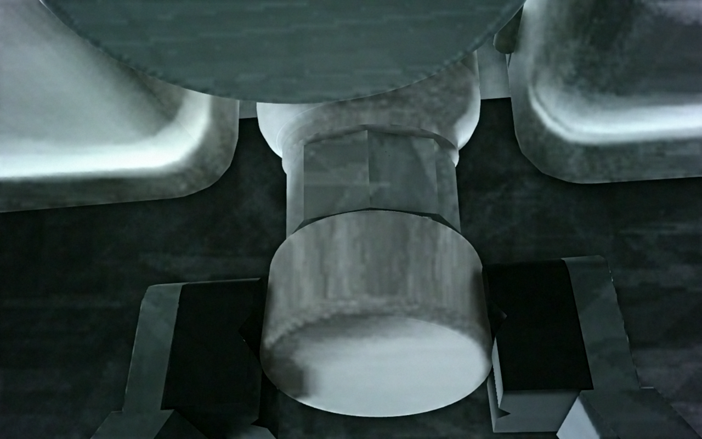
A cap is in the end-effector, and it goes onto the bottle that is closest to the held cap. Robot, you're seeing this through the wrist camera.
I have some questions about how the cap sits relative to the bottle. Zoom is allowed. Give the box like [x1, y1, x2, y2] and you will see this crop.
[190, 90, 510, 410]
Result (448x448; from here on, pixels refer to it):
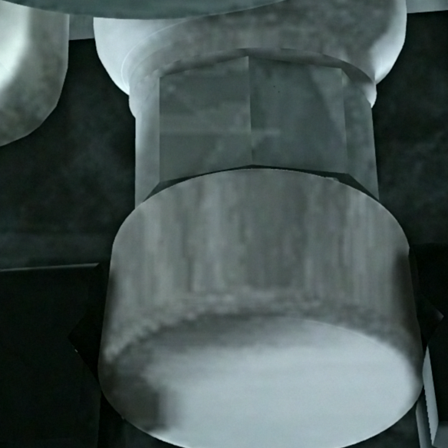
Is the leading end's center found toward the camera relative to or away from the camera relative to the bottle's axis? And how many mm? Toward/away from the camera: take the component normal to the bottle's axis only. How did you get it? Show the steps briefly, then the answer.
Leading end at (260, 263), bottle at (256, 205)
Gap along the axis ≈ 5.5 mm
Pushed straight on, it lands at (258, 211)
Its miss has a component of 5.3 px away from the camera
Scale that way ≈ 2.92 px/mm
Offset = 5.3 / 2.92 = 1.8 mm
Final answer: Away, 1.8 mm
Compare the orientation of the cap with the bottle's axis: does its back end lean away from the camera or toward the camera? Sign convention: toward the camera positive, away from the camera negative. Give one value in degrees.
21
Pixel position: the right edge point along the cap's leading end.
(408, 262)
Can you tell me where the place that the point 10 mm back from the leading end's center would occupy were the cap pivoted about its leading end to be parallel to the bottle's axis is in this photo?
(263, 364)
